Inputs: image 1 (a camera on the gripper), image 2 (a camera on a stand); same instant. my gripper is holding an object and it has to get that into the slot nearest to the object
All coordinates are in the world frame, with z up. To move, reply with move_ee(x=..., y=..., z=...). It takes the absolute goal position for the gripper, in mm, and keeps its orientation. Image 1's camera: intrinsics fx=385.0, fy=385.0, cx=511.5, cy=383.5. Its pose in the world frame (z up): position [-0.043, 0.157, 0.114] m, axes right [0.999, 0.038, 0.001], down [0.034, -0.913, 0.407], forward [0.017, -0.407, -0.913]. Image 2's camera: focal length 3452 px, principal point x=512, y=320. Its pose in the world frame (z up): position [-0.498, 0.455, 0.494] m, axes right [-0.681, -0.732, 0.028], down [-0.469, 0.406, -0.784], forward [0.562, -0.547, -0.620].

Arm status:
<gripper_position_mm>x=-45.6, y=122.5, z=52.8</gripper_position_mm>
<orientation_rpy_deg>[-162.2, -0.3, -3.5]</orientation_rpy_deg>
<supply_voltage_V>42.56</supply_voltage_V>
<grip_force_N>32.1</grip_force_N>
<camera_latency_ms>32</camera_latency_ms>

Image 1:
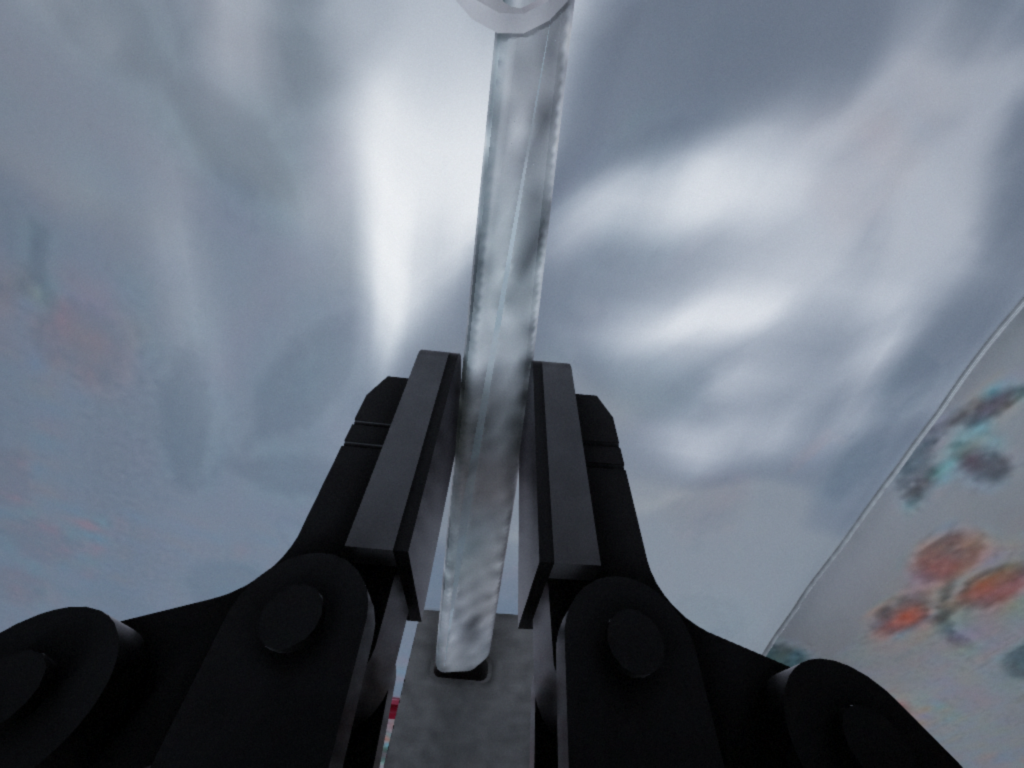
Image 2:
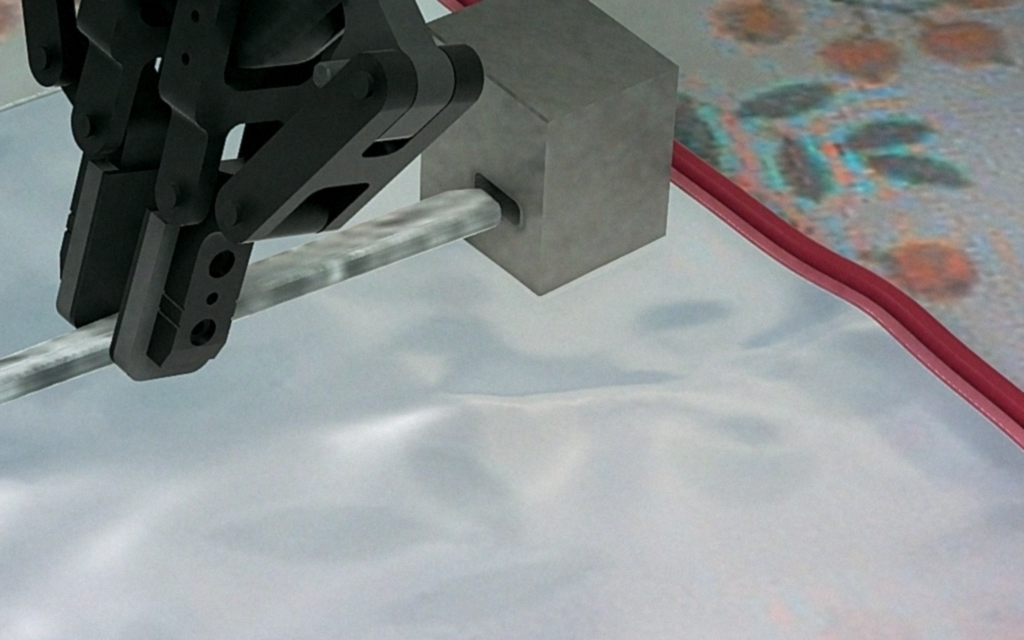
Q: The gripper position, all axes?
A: x=-45.6, y=122.5, z=52.8
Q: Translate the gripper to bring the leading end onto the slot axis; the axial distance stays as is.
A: move_ee(x=-46.0, y=122.5, z=52.8)
